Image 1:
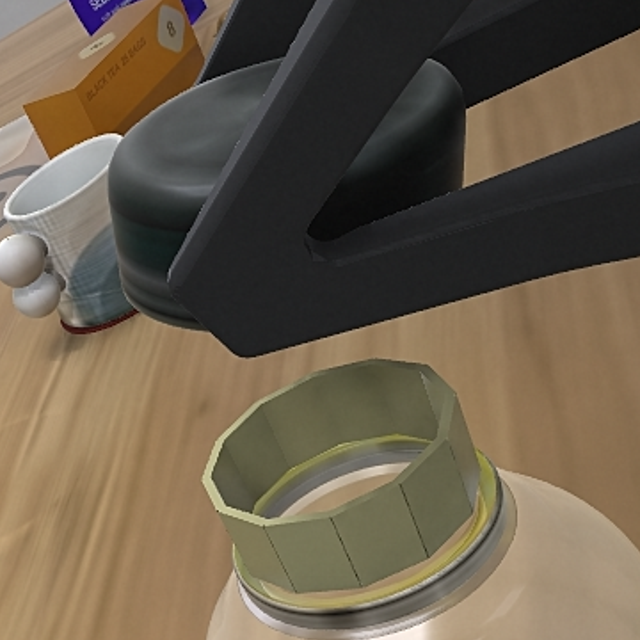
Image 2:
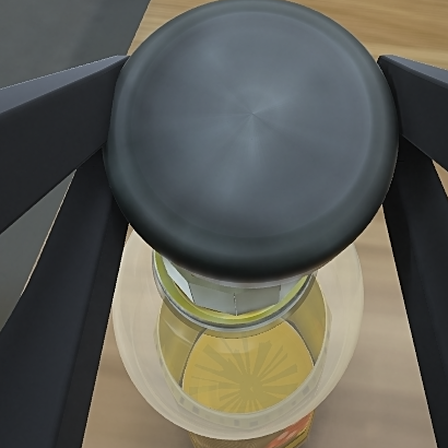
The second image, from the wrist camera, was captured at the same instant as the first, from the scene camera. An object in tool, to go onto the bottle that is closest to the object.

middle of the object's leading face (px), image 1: x=280, y=249
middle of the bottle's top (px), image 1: x=320, y=438
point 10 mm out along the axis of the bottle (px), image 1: x=298, y=386
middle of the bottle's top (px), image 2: x=237, y=207
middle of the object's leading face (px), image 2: x=253, y=152
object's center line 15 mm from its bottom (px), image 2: x=252, y=121
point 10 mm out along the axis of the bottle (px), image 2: x=236, y=184
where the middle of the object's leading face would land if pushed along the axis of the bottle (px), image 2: x=254, y=225
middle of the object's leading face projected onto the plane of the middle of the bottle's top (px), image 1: x=347, y=414
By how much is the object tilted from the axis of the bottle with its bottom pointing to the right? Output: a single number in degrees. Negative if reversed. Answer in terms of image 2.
1
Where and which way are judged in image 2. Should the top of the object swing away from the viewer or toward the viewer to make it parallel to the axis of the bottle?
away
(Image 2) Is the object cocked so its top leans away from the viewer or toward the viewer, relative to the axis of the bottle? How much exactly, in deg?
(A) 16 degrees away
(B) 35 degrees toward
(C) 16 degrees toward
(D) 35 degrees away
C
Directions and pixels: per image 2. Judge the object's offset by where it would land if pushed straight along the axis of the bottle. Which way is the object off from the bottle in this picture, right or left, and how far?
Right, 3.4 mm
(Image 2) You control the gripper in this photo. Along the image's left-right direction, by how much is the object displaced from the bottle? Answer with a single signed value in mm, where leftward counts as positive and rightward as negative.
-3.4 mm
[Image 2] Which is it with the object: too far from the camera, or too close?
Too close to the camera, 4.3 mm.
